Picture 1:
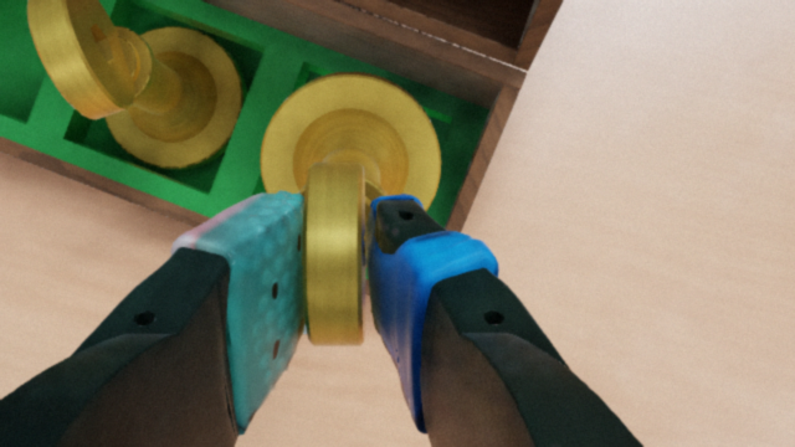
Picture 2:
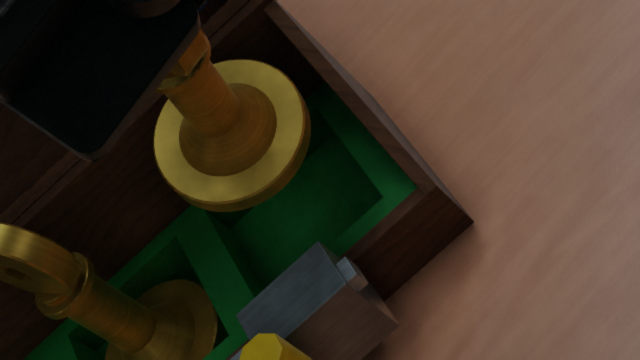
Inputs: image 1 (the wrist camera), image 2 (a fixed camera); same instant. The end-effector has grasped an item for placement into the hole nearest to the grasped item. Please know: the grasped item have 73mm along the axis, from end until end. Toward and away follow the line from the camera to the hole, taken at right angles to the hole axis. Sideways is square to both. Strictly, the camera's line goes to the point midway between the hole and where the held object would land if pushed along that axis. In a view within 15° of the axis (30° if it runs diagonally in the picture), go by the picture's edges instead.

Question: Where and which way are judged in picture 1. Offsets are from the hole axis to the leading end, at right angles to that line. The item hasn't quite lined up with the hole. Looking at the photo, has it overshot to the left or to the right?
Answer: It has overshot to the right.
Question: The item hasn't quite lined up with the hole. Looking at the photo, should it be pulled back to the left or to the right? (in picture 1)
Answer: It should be pulled back to the left.
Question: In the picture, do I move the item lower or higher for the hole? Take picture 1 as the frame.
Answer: Move it higher in the picture.
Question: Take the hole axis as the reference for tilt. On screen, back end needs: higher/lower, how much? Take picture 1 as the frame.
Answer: Higher, 20°
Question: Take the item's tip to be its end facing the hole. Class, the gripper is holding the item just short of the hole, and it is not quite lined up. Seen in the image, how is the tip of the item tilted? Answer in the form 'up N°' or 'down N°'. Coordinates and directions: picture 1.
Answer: up 20°
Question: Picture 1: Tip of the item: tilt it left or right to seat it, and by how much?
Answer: Right by 3°
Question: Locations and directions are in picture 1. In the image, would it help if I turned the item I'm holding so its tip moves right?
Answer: Yes
